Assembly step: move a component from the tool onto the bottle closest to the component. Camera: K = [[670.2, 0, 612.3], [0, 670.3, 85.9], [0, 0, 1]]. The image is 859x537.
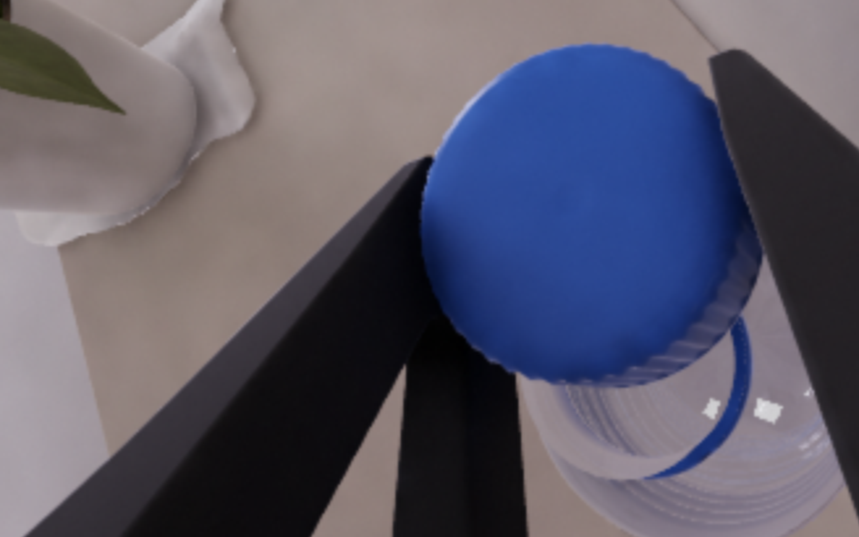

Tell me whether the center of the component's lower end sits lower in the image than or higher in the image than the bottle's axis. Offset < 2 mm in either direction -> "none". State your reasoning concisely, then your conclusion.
Leading end at [613, 224], bottle at [617, 358]
Gap along the axis ≈ 19.7 mm
Pushed straight on, it lands at [656, 246]
Its miss has a component of 112.4 px toward the top of the picture
Scale that way ≈ 8.52 px/mm
Offset = 112.4 / 8.52 = 13.2 mm
Final answer: higher
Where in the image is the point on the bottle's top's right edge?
[725, 360]
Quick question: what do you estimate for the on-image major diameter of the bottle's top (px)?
229 px
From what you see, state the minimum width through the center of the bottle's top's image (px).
204 px
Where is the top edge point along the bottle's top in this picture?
[617, 249]
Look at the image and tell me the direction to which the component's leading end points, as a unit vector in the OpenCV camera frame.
[0.30, 0.37, 0.88]
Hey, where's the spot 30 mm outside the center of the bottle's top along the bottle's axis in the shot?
[517, 374]
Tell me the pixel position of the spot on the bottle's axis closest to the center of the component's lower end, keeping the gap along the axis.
[561, 367]
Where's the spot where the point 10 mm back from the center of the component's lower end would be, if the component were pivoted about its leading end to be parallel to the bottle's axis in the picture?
[581, 207]
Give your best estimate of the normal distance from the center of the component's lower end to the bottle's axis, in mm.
14.1 mm
